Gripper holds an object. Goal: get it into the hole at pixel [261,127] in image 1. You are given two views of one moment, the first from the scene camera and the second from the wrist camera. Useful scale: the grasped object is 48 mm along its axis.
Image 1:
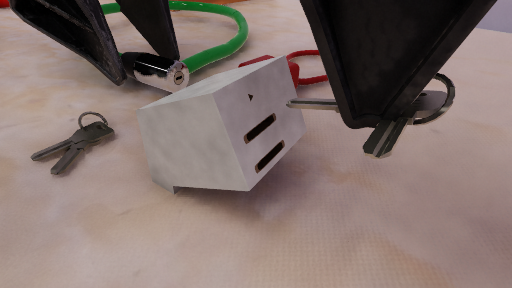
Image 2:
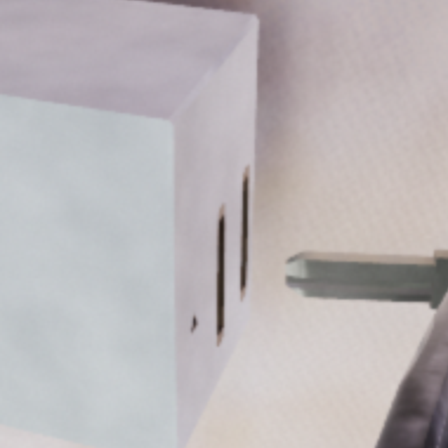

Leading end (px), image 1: (287, 103)
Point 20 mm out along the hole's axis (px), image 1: (311, 122)
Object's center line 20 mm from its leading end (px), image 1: (345, 105)
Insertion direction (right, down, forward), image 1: [-0.78, 0.05, 0.62]
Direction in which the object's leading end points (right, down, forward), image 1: [-0.83, -0.11, 0.54]
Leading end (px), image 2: (286, 273)
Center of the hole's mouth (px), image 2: (220, 276)
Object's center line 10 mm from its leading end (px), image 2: (366, 276)
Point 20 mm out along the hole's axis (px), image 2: (370, 301)
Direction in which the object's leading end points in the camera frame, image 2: [-1.00, -0.05, 0.01]
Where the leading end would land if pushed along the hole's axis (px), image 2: (208, 260)
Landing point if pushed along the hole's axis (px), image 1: (264, 106)
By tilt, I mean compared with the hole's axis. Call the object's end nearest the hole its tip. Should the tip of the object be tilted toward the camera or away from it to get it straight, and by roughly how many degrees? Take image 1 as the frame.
Away from the camera, 4°
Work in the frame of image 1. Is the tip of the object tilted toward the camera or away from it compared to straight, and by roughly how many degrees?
Toward the camera, 4°
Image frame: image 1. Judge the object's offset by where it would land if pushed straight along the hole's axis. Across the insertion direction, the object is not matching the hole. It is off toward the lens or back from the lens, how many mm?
Back from the lens, 3.8 mm.
